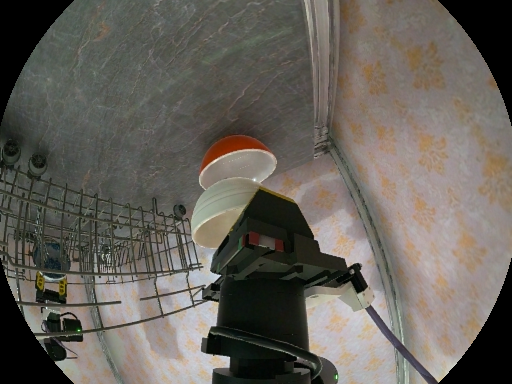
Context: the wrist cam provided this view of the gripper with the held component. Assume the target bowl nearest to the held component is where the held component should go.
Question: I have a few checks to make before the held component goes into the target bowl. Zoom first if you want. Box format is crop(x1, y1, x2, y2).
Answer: crop(140, 70, 350, 280)
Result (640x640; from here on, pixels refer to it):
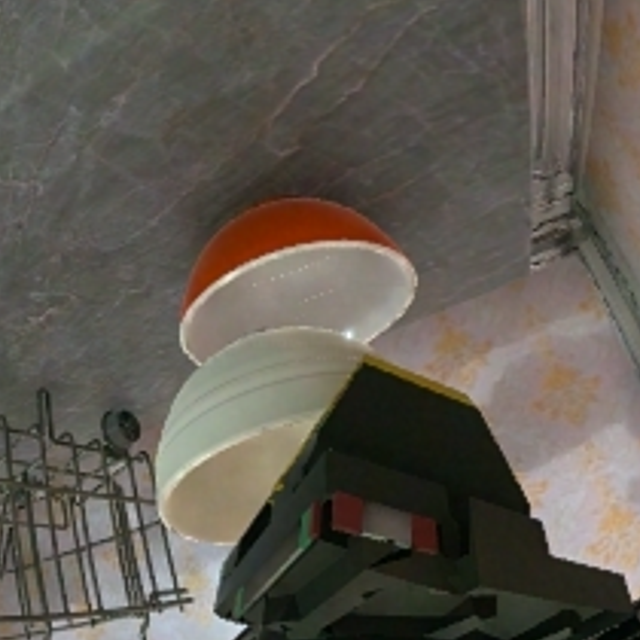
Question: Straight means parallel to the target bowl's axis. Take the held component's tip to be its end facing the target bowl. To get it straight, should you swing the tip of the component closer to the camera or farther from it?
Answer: closer
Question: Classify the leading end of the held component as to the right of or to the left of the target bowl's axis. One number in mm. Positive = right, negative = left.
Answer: -19.6
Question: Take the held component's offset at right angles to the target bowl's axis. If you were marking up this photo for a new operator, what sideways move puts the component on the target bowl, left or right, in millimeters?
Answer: Right, 19.6 mm
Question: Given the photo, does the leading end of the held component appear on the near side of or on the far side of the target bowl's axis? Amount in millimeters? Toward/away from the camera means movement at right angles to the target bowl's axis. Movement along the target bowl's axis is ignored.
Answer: Unclear from this view: somewhere between 23.0 mm to the near side and 10.0 mm to the near side. I'd look again from closer, or from another side.
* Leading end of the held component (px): (269, 362)
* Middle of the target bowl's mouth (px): (302, 320)
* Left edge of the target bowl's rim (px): (191, 352)
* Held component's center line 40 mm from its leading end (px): (291, 440)
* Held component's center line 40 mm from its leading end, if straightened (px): (292, 447)
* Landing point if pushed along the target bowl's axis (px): (258, 320)
